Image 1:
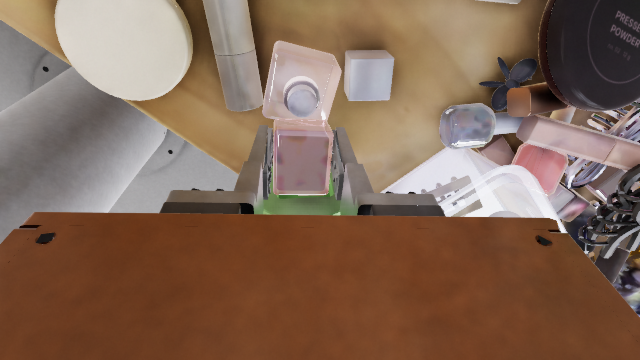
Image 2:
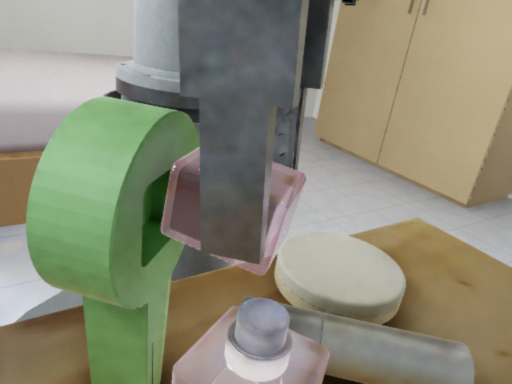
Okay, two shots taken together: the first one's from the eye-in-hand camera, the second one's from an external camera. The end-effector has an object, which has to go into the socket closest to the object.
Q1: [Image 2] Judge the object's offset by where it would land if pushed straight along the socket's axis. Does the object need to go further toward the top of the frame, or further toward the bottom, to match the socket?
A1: Further toward the bottom
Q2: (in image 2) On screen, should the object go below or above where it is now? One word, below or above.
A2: below
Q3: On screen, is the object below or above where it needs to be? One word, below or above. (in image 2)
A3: above
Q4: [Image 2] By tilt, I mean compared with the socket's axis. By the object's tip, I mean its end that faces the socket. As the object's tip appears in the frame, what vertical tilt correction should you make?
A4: Tip tilted down
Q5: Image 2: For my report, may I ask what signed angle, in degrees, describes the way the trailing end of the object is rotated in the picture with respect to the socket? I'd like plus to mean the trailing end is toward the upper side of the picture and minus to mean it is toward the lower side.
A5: -8°
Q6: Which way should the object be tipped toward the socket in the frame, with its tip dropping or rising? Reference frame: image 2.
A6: dropping
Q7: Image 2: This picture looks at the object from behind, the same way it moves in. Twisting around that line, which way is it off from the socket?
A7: Counterclockwise.
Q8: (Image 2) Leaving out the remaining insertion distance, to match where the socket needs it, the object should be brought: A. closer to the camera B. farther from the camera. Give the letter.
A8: B
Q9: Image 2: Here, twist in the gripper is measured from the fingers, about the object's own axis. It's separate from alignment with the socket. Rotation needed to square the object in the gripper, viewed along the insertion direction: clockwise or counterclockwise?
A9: Clockwise
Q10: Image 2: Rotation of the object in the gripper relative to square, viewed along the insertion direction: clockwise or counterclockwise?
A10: Counterclockwise
